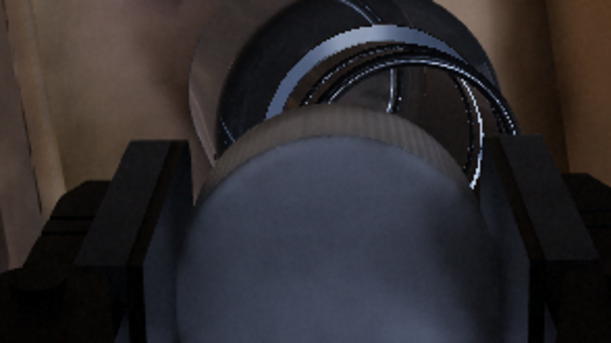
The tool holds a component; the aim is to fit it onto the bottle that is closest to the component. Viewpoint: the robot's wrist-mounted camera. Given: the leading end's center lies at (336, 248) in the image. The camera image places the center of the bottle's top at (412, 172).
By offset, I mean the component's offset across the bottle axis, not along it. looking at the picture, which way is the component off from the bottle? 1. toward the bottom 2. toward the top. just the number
1
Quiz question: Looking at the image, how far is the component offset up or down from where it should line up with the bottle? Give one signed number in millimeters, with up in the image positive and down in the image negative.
-6.3 mm
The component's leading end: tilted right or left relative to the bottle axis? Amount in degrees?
Right, 12°
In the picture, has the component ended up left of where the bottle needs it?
Yes
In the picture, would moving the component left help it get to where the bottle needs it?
No
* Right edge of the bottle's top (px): (529, 167)
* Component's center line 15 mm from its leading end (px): (336, 288)
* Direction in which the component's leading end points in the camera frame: [0.02, -0.09, 1.00]
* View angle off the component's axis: 17°
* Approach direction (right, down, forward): [-0.18, -0.06, 0.98]
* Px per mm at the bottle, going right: 7.2
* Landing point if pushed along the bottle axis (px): (317, 223)
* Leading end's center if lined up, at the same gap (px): (438, 193)
